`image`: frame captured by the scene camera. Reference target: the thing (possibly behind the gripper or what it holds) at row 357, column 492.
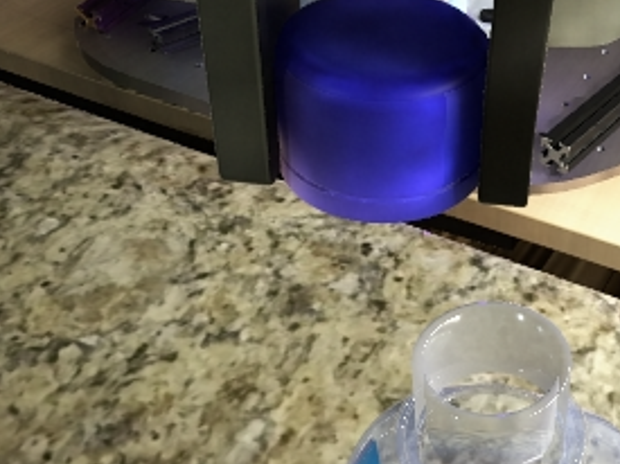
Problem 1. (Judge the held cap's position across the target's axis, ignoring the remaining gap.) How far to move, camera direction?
17.2 mm toward the camera.
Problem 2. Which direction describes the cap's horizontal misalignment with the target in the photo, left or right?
Left
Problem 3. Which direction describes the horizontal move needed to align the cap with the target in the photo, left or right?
Right
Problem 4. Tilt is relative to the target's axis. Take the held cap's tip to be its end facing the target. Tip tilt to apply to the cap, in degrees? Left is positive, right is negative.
-3°
